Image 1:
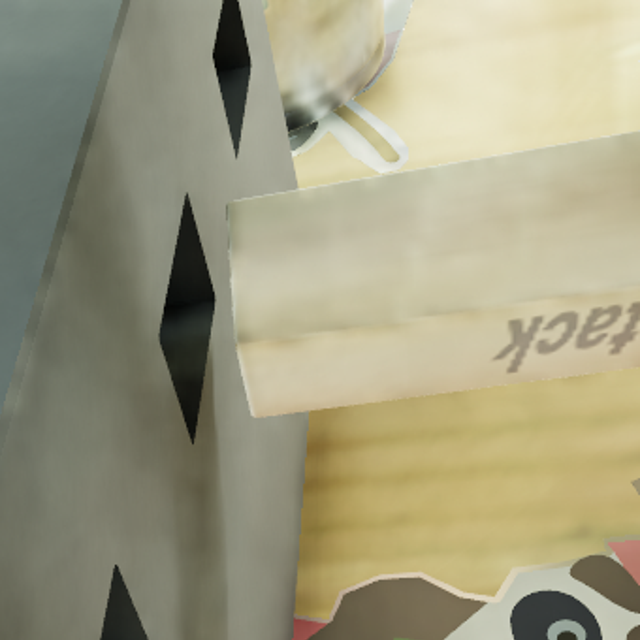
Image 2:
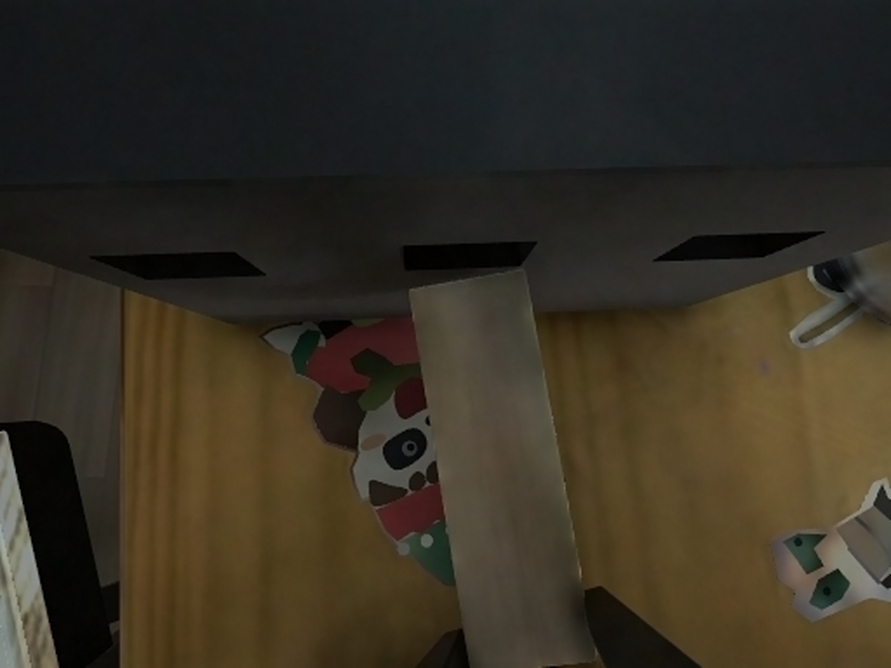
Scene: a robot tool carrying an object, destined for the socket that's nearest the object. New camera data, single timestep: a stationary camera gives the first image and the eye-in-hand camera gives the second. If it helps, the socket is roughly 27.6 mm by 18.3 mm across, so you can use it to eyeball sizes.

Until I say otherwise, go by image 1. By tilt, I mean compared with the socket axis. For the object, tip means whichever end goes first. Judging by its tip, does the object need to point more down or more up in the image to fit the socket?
up
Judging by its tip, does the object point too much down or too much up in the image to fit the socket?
down
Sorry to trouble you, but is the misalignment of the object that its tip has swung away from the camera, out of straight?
No
